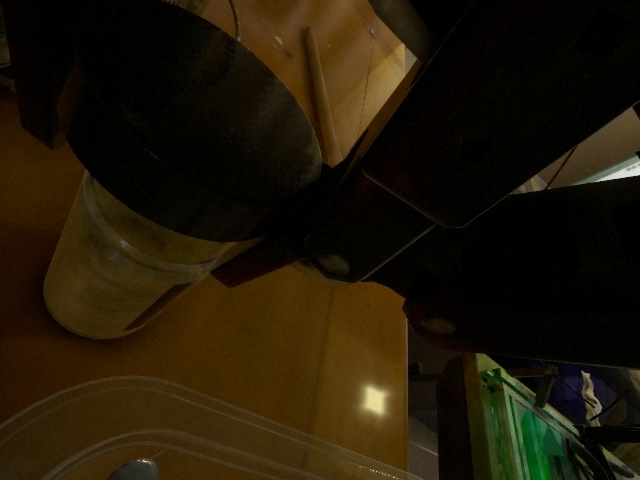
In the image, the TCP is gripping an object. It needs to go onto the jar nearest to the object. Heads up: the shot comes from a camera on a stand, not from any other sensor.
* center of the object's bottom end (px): [197, 143]
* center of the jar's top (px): [198, 171]
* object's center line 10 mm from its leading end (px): [222, 108]
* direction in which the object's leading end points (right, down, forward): [-0.65, 0.47, 0.59]
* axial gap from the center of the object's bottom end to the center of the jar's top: 15 mm
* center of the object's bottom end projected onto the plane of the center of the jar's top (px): [170, 184]
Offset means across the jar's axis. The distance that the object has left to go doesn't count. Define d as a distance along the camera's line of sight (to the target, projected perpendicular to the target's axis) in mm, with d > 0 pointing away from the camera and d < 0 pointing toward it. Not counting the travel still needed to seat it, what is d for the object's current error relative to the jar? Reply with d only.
-8
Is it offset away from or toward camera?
Toward
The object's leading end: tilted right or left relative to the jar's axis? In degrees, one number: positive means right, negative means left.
0
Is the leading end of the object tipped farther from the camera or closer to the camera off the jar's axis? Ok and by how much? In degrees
closer, 4°
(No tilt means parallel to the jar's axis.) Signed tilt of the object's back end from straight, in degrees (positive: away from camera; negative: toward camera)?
+4°
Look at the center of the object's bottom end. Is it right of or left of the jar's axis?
left
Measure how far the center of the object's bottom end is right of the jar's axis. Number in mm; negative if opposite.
-3
